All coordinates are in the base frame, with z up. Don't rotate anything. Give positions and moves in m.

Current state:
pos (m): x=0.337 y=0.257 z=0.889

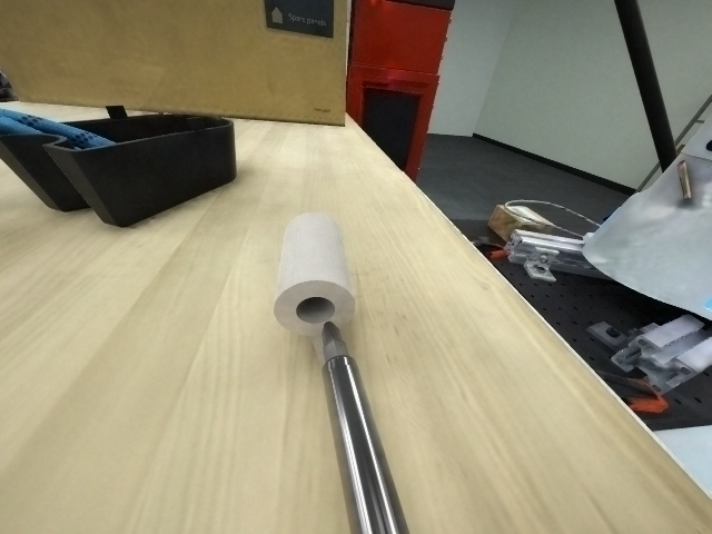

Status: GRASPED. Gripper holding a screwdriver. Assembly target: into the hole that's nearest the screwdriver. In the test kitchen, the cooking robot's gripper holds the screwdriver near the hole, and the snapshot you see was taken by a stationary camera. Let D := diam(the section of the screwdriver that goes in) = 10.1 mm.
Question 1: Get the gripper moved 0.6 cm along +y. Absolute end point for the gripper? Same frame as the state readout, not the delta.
x=0.337 y=0.263 z=0.889
